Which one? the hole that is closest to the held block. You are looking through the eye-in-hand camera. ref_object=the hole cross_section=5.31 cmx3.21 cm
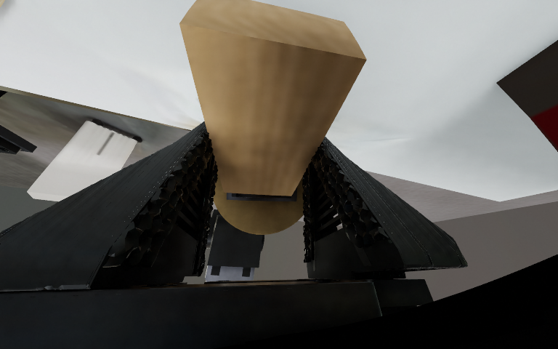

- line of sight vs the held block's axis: 30.5°
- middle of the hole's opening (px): (261, 179)
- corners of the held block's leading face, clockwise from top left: (229, 159), (289, 164), (291, 196), (223, 193)

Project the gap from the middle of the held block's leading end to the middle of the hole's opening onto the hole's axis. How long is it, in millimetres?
Unclear from nearly end-on: probably 1 to 17 mm. A side view would settle it.
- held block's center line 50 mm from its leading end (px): (265, 132)
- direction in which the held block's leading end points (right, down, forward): [-0.16, 0.52, 0.84]

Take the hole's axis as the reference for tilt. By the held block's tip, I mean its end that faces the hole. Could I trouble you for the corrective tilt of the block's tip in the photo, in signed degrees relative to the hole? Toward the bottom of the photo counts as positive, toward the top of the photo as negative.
-23.5°
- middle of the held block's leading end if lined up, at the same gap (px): (259, 177)

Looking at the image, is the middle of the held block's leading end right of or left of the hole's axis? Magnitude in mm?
right, 0.2 mm

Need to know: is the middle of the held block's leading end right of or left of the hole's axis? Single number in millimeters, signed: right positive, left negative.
0.2
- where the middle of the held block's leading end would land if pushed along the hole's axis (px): (262, 179)
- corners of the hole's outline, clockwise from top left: (233, 161), (292, 161), (291, 198), (231, 197)
